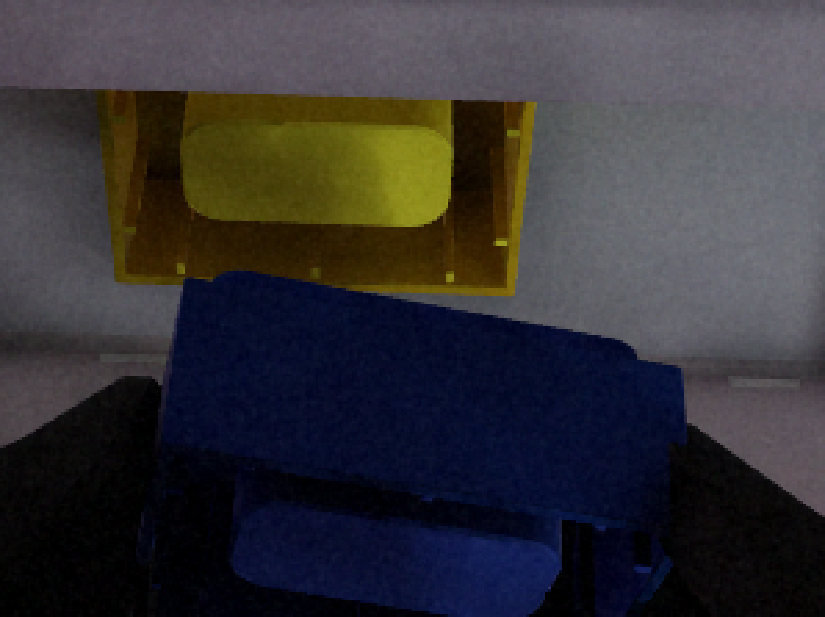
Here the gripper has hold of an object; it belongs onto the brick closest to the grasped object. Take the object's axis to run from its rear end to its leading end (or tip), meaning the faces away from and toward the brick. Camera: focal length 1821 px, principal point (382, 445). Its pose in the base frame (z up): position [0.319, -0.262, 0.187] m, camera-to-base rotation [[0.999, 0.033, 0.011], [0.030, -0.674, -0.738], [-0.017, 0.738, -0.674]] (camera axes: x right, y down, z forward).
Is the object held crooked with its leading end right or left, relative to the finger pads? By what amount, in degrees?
0°

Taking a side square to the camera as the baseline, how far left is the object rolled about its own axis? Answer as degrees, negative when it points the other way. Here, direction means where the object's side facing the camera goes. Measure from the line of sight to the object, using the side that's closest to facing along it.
-12

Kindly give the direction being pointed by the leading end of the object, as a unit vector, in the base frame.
[0.02, 0.09, -1.00]

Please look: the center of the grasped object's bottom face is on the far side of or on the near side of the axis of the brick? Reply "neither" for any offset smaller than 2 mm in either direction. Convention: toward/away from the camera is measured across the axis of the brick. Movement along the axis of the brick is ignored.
neither

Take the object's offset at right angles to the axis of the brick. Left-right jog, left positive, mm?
10.1 mm

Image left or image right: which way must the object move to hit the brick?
Image left

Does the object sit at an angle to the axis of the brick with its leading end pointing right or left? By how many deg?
1° right

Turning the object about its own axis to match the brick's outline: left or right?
left

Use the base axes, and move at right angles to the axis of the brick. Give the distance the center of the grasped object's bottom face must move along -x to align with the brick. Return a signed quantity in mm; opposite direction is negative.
10.1

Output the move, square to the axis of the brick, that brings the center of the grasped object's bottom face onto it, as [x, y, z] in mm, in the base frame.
[-10.1, -0.5, 0.0]

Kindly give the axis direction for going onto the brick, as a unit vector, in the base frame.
[0.00, 0.00, -1.00]

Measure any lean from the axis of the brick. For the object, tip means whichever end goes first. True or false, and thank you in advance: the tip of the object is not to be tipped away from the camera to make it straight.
False

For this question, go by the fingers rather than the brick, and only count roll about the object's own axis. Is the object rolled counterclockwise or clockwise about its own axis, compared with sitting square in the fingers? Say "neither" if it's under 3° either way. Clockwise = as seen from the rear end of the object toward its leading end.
clockwise
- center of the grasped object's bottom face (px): (402, 386)
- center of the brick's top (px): (315, 187)
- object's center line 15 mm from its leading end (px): (396, 507)
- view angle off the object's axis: 51°
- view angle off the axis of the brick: 40°
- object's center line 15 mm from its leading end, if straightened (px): (400, 498)
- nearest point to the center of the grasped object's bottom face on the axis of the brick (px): (302, 386)
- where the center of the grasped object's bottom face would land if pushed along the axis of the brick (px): (404, 187)
